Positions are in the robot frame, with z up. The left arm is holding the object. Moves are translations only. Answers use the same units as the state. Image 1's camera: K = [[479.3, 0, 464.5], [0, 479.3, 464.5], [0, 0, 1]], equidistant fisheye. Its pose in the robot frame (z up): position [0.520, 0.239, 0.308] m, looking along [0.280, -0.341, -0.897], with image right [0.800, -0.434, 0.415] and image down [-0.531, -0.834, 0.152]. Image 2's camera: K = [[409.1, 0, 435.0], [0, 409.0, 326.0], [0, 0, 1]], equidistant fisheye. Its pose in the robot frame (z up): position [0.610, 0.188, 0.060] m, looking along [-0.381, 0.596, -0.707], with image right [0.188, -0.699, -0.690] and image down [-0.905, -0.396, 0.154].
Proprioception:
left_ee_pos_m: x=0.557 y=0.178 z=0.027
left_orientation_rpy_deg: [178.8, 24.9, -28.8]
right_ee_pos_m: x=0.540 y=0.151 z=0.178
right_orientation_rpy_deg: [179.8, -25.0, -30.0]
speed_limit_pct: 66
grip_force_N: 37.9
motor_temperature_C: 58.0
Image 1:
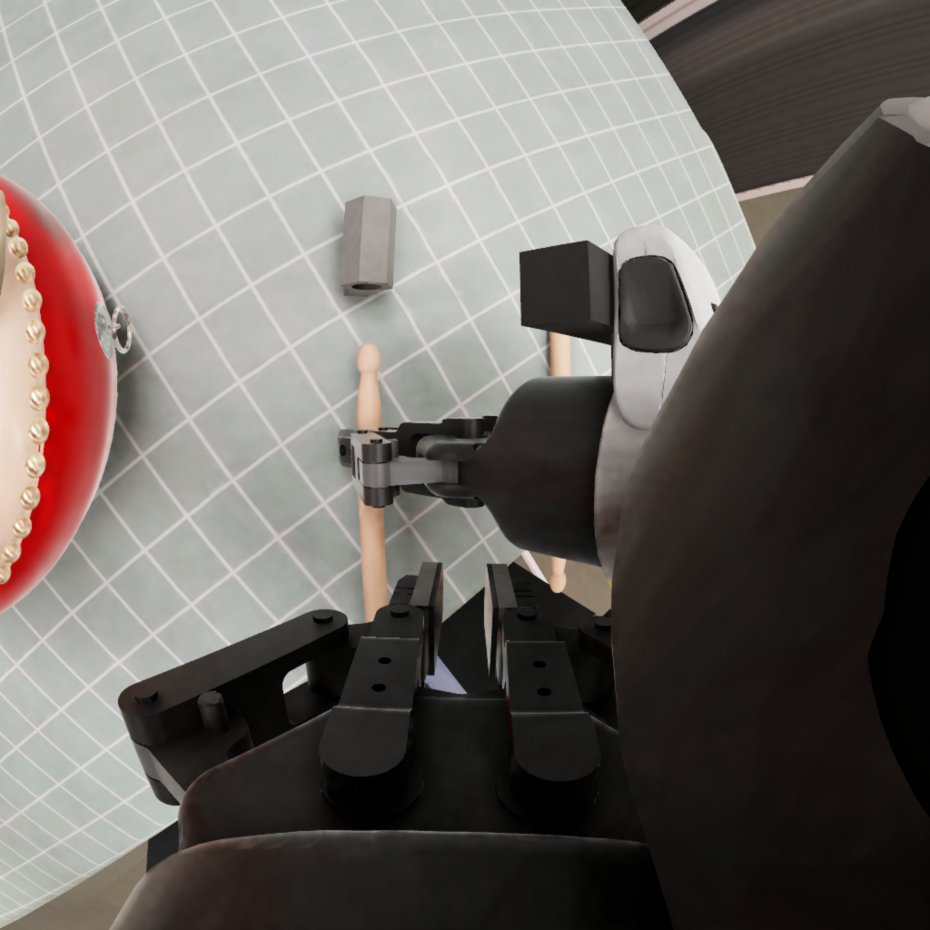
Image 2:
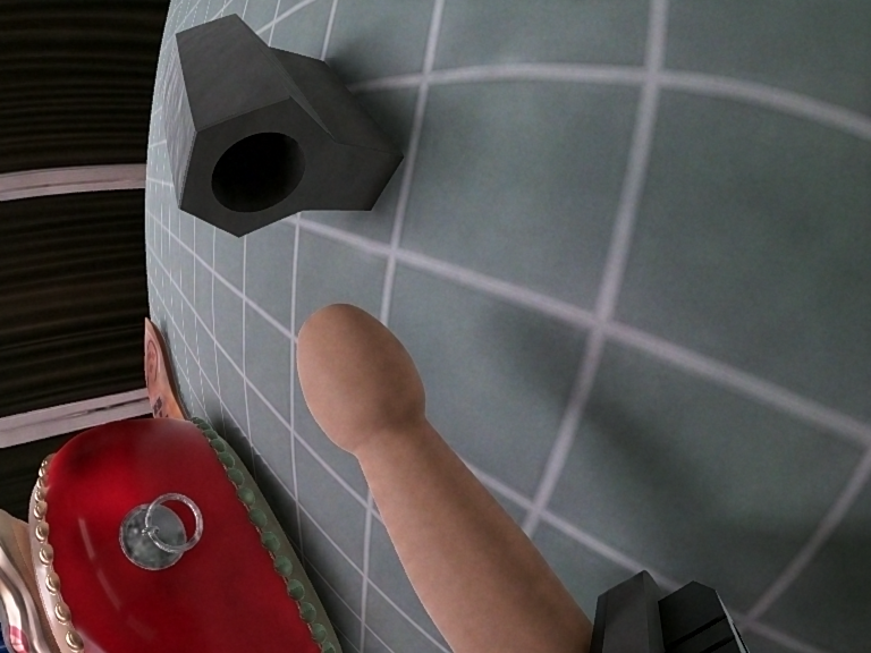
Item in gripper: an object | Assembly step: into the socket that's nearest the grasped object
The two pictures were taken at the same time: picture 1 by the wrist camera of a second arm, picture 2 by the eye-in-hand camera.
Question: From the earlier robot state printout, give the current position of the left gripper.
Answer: x=0.557 y=0.178 z=0.027

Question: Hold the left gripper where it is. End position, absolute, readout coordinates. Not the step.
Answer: x=0.557 y=0.178 z=0.027

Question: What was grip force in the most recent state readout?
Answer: 37.9 N
